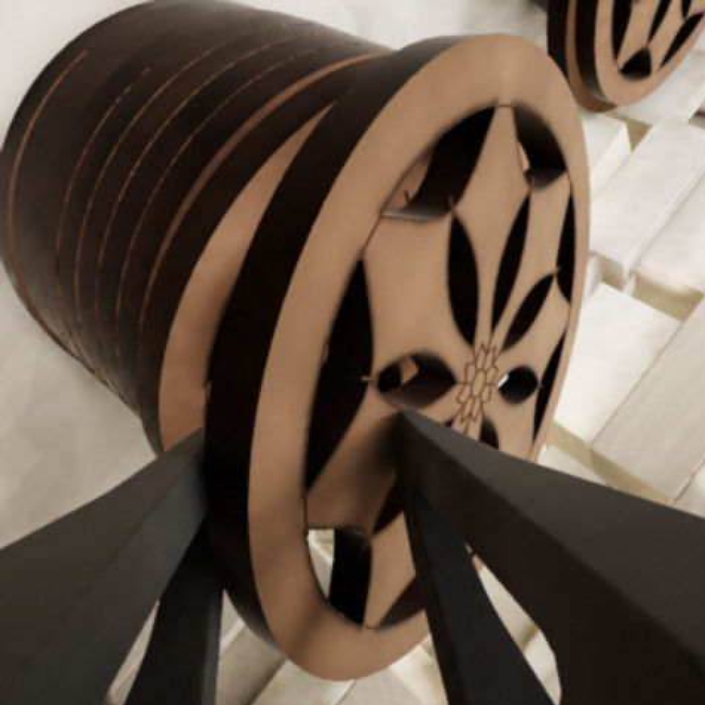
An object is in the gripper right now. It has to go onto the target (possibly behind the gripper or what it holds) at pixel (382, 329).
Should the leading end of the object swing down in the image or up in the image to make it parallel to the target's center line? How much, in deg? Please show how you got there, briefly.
Leading end at [441, 372]
10 mm back along its center line: [479, 384]
If it were straight, that would be at [474, 395]
The difference has a component of 12.2 px up in the image
At about 4.46 px/mm, that's 12.2 / 4.46 = 2.7 mm
Its back end leans asin(2.7 / 10) = 16° that way, so its leading end points down in the image
Answer: up, 16°
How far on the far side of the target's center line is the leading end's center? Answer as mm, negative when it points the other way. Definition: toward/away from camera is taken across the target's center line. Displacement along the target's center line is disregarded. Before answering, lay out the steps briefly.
Leading end at [441, 372], target at [382, 329]
Gap along the axis ≈ 30.0 mm
Pushed straight on, it lands at [353, 311]
Its miss has a component of 33.6 px toward the camera
Scale that way ≈ 2.01 px/mm
Offset = 33.6 / 2.01 = 16.7 mm
Answer: -16.7
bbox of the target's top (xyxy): [159, 66, 531, 521]
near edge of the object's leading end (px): [246, 248]
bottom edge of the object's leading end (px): [334, 652]
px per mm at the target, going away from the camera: 1.8
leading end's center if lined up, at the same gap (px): [464, 385]
